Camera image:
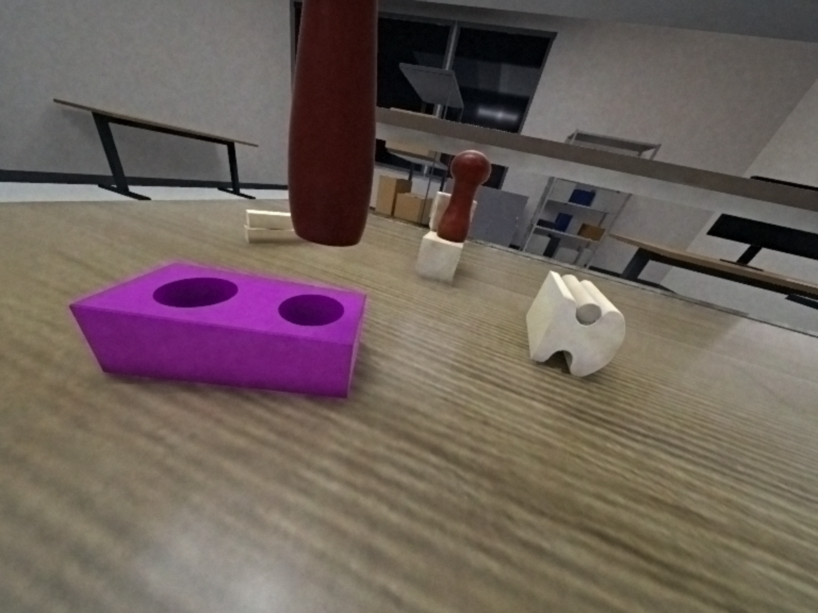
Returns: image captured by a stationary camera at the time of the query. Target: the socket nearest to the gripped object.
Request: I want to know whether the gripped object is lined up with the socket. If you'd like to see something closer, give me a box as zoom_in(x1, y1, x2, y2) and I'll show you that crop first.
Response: zoom_in(70, 0, 580, 510)
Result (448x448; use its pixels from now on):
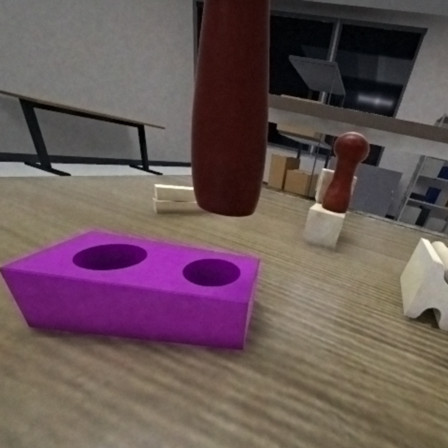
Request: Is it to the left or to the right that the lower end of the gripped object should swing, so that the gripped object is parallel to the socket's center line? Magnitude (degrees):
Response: Right, 1°
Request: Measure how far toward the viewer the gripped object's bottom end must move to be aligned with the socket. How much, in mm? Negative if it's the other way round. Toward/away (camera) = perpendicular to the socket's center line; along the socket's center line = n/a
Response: -4
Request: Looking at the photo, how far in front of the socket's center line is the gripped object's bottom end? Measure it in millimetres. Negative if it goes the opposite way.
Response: 4
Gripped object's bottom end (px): [226, 208]
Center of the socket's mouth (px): [212, 271]
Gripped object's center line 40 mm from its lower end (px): [238, 20]
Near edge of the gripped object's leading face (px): [227, 217]
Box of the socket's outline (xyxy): [182, 258, 240, 286]
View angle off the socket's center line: 59°
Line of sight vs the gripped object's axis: 74°
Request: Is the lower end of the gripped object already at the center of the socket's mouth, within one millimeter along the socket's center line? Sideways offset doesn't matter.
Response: No
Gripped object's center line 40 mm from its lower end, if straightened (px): [236, 20]
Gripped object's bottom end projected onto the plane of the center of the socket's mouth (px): [223, 277]
